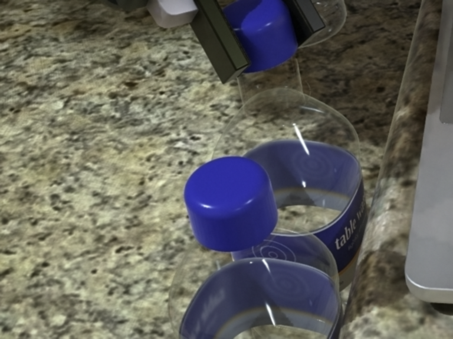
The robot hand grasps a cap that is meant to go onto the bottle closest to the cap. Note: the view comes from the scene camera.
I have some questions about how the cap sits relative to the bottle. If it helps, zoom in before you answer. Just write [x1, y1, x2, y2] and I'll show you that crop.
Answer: [200, 0, 330, 130]
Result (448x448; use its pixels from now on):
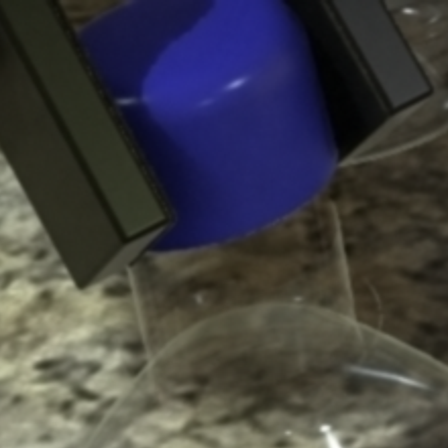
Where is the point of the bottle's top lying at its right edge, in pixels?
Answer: (338, 212)
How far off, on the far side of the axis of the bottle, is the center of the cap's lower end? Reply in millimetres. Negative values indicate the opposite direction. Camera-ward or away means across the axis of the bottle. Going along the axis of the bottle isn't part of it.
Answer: 3.8
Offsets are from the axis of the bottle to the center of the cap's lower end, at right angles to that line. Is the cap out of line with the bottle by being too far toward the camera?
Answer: No
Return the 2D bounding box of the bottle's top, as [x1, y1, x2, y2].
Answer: [124, 171, 338, 300]
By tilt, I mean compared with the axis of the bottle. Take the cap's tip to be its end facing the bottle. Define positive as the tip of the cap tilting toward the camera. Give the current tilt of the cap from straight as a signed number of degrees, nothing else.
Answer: 7.3
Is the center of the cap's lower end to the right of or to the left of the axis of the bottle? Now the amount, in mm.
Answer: 1.6 mm left
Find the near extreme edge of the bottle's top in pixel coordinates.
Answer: (243, 297)
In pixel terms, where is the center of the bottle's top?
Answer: (231, 234)
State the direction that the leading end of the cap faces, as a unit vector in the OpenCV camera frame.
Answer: [0.24, 0.81, 0.54]
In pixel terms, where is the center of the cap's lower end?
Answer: (207, 184)
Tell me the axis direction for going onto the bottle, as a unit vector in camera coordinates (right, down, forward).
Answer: [0.18, 0.74, 0.64]
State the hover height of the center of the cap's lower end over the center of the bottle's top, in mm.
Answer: 5.0
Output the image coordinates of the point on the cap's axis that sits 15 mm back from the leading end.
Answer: (177, 71)
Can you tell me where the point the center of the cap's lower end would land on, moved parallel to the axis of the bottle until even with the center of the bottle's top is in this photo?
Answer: (214, 219)
